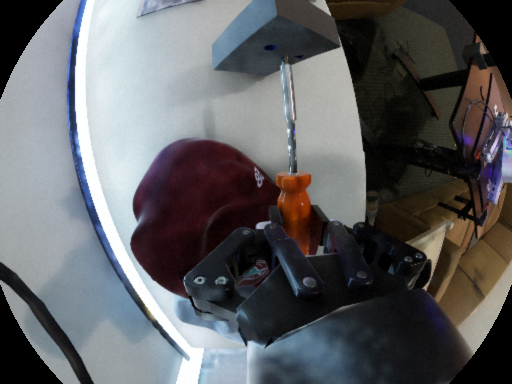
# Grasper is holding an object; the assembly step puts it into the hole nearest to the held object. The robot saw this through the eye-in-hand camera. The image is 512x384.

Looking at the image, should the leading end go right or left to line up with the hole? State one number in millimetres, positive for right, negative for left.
-10.8

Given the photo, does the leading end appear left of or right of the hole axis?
right

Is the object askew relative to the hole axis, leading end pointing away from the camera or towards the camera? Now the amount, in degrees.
0°

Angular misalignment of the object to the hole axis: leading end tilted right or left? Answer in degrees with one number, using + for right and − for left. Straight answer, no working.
0

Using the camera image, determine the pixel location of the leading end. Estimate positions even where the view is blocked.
[284, 53]

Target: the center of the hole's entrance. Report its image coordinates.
[270, 47]

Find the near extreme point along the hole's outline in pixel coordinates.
[269, 45]

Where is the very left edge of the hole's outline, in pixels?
[264, 48]

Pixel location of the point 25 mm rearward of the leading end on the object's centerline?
[287, 79]

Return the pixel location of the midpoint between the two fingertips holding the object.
[292, 214]

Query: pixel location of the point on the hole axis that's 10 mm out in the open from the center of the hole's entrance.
[271, 57]

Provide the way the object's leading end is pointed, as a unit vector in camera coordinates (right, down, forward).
[-0.08, -0.96, -0.28]

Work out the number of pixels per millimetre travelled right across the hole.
1.2

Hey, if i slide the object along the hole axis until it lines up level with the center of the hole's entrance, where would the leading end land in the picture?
[283, 46]

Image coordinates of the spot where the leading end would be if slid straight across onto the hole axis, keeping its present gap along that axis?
[271, 54]

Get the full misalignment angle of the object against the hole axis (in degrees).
0

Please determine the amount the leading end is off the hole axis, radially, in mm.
10.9
